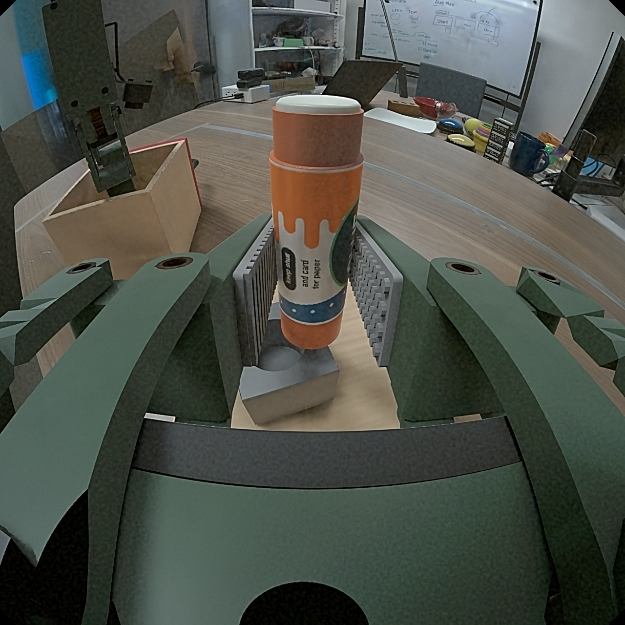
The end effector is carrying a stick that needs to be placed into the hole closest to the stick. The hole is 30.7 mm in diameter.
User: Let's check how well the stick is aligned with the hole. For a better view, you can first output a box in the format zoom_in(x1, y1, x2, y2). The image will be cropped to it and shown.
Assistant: zoom_in(110, 100, 440, 430)
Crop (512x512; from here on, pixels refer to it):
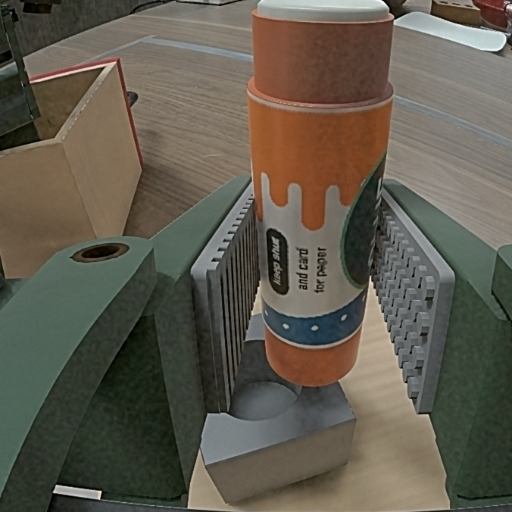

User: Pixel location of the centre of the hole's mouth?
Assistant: (255, 378)

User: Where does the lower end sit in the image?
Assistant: (312, 349)

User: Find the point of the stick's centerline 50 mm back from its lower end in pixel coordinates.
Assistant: (316, 204)

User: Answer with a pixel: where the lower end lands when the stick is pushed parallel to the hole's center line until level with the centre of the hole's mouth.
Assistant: (311, 374)

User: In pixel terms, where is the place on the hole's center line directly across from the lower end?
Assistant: (250, 352)

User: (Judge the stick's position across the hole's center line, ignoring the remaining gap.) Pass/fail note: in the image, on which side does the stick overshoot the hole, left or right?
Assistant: Right

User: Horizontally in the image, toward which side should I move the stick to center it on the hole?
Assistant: The left.

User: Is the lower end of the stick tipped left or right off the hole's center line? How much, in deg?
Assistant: left, 1°

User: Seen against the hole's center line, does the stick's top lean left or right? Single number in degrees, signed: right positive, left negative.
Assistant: 1

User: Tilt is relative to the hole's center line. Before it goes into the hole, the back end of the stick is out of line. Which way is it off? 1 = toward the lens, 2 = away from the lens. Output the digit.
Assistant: 2
